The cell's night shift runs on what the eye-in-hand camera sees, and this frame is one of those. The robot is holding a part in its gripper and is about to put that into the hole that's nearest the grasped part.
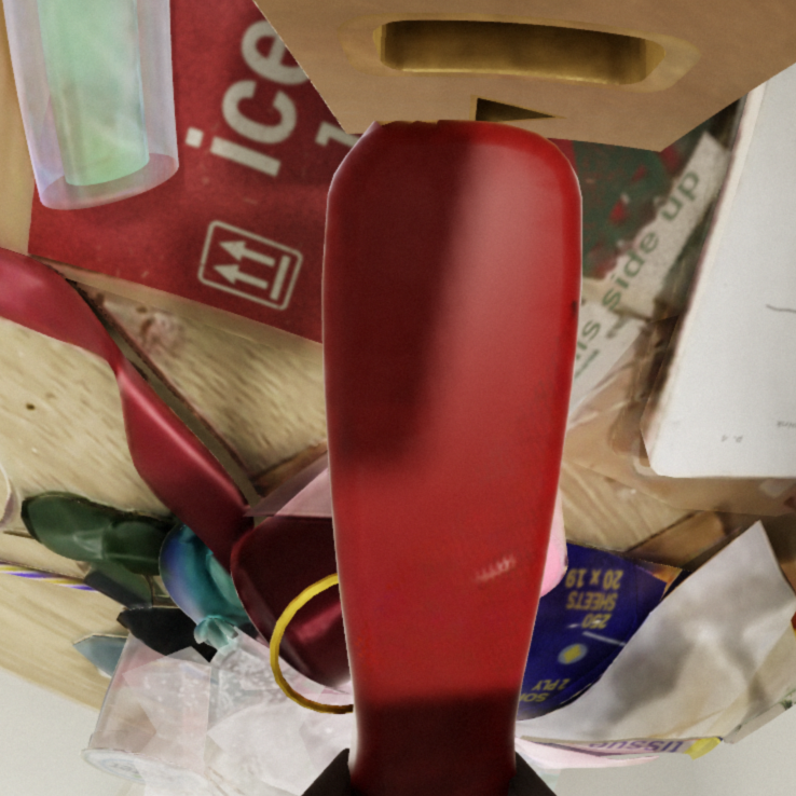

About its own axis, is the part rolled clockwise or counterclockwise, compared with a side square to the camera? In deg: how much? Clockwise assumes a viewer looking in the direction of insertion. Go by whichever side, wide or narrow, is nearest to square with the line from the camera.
Clockwise, 10.6 deg
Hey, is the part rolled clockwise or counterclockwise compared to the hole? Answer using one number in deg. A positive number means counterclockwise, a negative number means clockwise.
-11.2
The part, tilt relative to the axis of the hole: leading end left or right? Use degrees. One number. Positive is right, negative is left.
0.8
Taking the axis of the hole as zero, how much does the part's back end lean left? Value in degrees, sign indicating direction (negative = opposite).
0.8
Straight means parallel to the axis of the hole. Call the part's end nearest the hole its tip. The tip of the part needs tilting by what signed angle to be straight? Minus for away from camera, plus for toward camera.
-4.9°
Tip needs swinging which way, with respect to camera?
Away from the camera.
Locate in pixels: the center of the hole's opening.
[518, 51]
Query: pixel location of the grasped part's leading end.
[455, 124]
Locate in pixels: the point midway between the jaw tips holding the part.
[429, 774]
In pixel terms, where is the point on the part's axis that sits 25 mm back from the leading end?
[447, 339]
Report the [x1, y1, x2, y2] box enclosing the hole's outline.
[367, 21, 676, 88]
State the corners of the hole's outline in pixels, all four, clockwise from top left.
[367, 21], [676, 44], [636, 88], [384, 72]
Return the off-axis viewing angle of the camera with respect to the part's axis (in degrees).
78.2 deg
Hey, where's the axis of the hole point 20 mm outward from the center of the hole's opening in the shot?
[515, 214]
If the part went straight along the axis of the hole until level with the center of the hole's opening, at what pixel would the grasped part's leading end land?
[457, 48]
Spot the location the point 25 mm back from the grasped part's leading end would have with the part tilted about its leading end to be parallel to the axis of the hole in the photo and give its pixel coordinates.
[449, 341]
